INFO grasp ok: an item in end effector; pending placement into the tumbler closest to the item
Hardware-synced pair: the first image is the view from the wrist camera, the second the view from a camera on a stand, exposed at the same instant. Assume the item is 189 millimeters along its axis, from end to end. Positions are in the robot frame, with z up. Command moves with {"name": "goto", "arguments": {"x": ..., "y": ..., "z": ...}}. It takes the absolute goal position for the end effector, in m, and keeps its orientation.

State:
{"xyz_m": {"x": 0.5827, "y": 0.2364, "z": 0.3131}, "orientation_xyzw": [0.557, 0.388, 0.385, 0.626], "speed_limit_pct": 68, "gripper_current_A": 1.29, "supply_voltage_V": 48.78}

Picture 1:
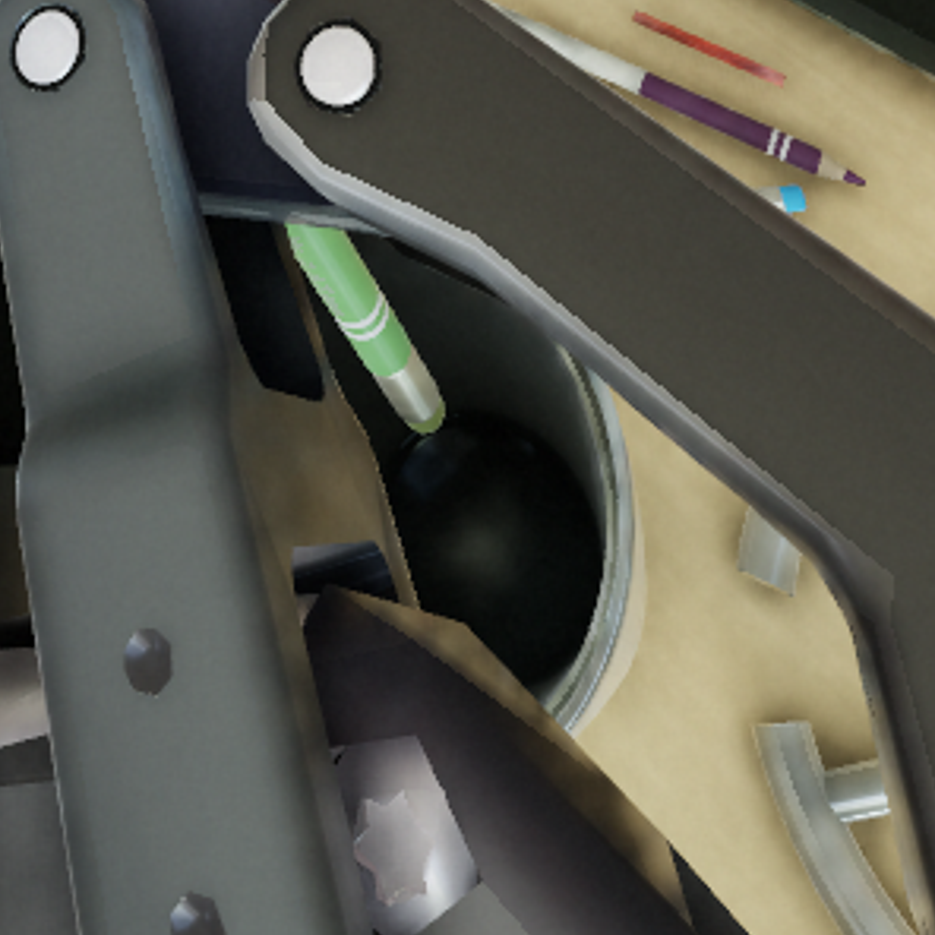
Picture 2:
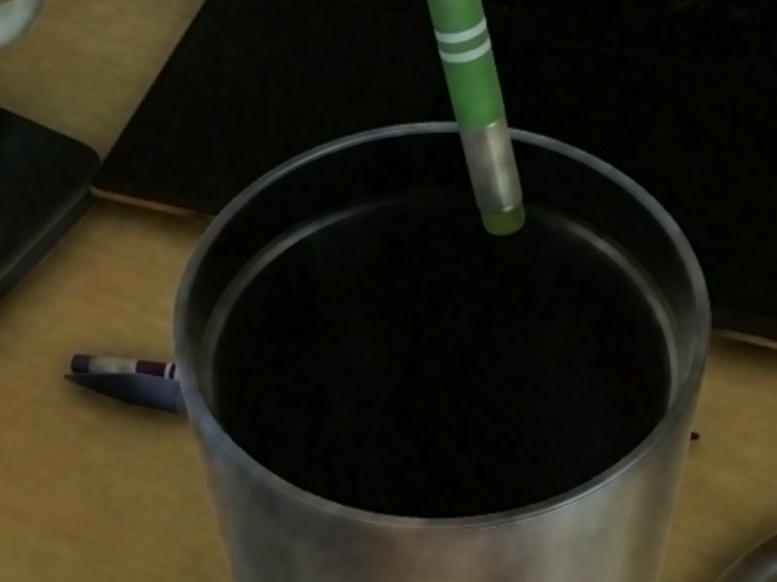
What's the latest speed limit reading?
68%
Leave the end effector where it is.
{"name": "goto", "arguments": {"x": 0.5827, "y": 0.2364, "z": 0.3131}}
